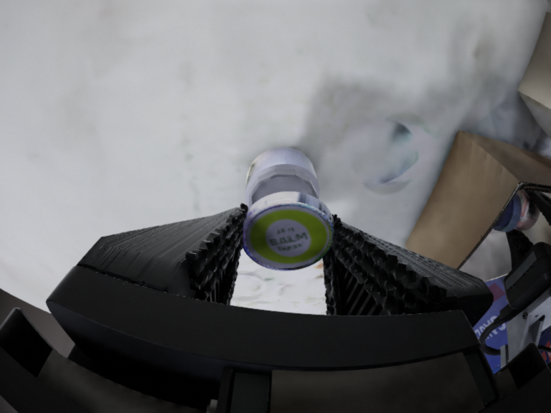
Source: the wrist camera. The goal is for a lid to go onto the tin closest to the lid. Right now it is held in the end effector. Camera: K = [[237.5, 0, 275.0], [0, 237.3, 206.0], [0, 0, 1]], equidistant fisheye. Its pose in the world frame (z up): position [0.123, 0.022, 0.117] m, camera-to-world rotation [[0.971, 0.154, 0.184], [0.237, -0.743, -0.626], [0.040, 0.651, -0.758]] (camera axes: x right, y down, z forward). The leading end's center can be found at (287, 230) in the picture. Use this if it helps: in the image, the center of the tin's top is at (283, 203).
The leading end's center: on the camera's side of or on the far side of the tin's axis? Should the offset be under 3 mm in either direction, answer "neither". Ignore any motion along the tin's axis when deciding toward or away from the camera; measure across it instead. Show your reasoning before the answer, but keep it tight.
Leading end at (287, 230), tin at (283, 203)
Gap along the axis ≈ 19.5 mm
Pushed straight on, it lands at (284, 202)
Its miss has a component of 0.1 px towards the camera
Scale that way ≈ 1.51 px/mm
Offset = 0.1 / 1.51 = 0.1 mm
Final answer: neither

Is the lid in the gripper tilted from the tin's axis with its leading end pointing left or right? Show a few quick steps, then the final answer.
Leading end at (287, 230)
10 mm back along its center line: (287, 246)
If it were straight, that would be at (289, 248)
The difference has a component of 1.9 px left
At about 2.41 px/mm, that's 1.9 / 2.41 = 0.8 mm
Its back end leans asin(0.8 / 10) = 5° that way, so its leading end points right
Final answer: right

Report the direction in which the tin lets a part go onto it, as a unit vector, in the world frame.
[0.00, 0.00, -1.00]

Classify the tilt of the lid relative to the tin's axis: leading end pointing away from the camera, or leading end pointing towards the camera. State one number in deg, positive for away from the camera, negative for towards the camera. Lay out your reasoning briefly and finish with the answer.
If it were straight, the lid would be seen about 47° from end-on
It's seen about 40° from end-on
Its back end leans 47 - 40 = 7° towards the camera, so its leading end points away from the camera
Final answer: 7

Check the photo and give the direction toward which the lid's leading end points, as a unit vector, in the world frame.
[0.12, -0.09, -0.99]

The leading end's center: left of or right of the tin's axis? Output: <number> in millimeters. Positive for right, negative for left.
0.7

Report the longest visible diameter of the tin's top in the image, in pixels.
69

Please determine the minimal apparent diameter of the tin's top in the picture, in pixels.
53

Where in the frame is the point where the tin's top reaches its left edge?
(248, 206)

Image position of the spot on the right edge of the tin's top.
(317, 199)

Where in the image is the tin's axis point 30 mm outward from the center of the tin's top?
(287, 249)

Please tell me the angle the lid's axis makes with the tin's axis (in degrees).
9
